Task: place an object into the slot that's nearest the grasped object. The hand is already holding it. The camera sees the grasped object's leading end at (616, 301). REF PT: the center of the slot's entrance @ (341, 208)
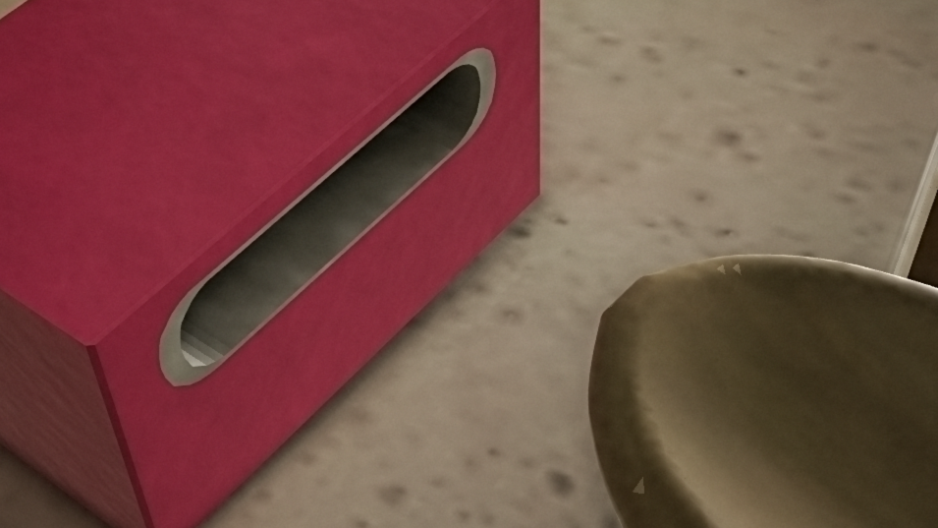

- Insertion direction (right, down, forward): [-0.74, -0.43, 0.51]
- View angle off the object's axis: 77.1 degrees
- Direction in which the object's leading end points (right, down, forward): [-0.72, -0.57, 0.38]
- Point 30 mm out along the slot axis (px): (546, 317)
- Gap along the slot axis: 33 mm
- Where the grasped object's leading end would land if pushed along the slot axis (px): (395, 188)
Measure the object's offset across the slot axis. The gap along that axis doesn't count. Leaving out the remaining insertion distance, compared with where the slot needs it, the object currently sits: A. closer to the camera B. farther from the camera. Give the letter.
B
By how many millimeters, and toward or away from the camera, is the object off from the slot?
9 mm away from the camera.
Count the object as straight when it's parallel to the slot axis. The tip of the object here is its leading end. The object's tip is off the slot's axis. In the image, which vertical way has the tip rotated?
Up
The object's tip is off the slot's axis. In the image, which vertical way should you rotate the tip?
Down
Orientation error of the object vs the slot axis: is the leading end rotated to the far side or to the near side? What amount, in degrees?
Near side, 7.6 degrees
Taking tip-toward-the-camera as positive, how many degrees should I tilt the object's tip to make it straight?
-7.6 degrees
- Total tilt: 11.4 degrees
